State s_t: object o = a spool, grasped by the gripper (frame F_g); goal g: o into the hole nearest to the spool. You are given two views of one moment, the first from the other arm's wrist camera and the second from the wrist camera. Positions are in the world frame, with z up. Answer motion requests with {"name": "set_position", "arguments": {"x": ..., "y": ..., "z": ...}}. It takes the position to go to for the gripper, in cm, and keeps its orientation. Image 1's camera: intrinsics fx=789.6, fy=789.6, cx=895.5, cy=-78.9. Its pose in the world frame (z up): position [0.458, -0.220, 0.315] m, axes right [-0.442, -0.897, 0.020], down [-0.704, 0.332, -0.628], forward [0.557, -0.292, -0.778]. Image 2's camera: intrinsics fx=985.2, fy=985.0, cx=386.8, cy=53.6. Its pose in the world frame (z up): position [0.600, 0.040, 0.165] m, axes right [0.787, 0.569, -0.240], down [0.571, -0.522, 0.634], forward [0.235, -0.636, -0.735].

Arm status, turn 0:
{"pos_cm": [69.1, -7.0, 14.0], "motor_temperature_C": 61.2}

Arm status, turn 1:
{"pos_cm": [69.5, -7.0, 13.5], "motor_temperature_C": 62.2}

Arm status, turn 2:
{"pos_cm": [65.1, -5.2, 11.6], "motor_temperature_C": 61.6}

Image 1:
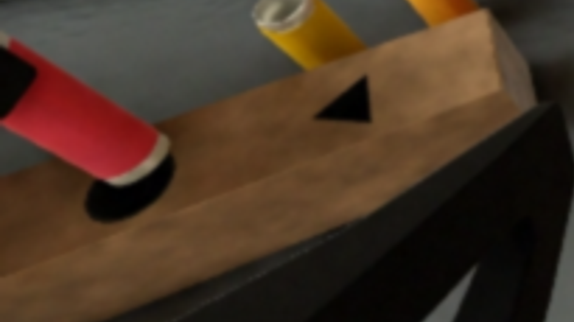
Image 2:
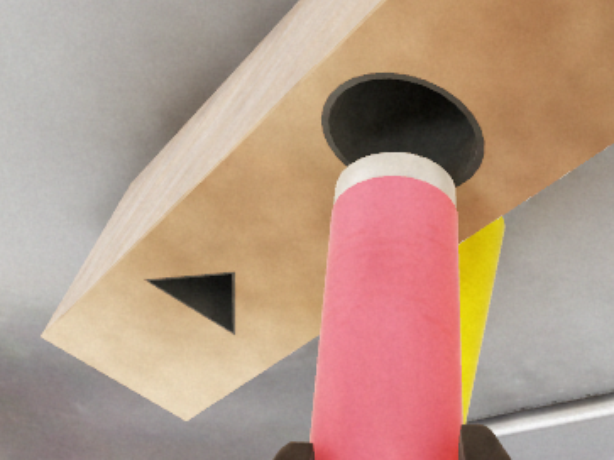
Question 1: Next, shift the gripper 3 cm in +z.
{"name": "set_position", "arguments": {"x": 65.1, "y": -5.2, "z": 14.6}}
